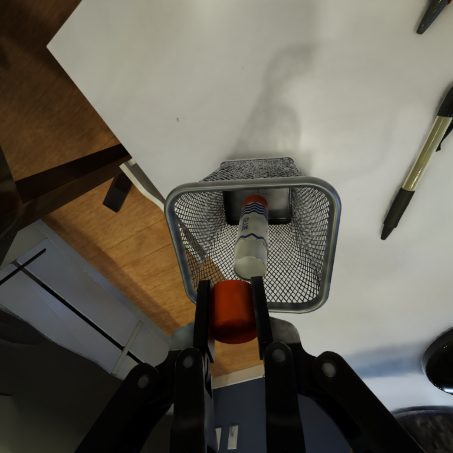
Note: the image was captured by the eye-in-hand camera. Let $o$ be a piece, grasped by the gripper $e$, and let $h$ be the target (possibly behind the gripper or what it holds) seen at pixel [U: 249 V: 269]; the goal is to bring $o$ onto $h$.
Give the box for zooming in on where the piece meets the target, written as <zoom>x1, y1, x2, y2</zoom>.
<zoom>190, 220, 320, 350</zoom>
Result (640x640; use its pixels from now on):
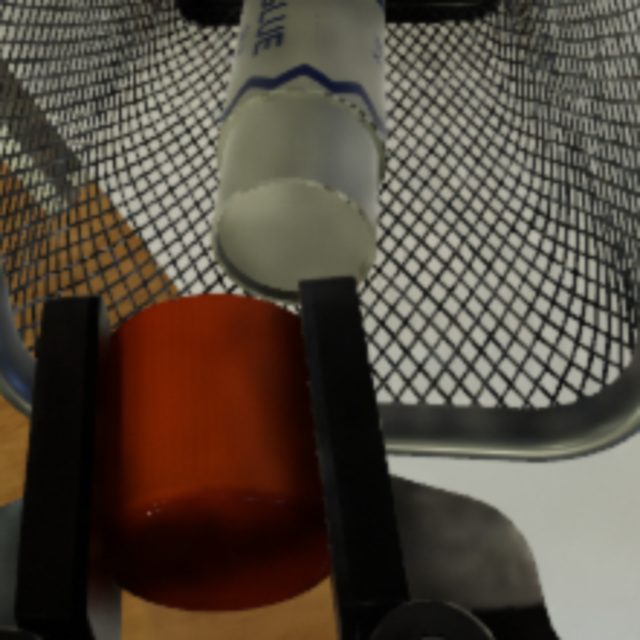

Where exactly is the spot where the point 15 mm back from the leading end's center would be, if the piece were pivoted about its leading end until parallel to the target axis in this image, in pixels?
(195, 463)

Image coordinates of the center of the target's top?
(292, 244)

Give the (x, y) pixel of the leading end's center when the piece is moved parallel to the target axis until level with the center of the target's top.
(234, 228)

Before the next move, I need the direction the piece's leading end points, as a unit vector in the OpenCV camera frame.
[-0.02, -0.64, 0.77]

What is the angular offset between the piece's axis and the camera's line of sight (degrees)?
56

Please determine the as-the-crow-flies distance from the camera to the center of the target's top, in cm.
16.3 cm

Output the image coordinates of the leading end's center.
(212, 360)

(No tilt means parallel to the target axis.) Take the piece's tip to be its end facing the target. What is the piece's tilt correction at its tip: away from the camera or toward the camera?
The tip needs 8° away from the camera.

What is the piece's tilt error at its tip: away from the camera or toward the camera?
The tip is off by 8° toward the camera.

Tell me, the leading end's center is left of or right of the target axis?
left

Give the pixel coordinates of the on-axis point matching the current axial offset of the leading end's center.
(279, 379)
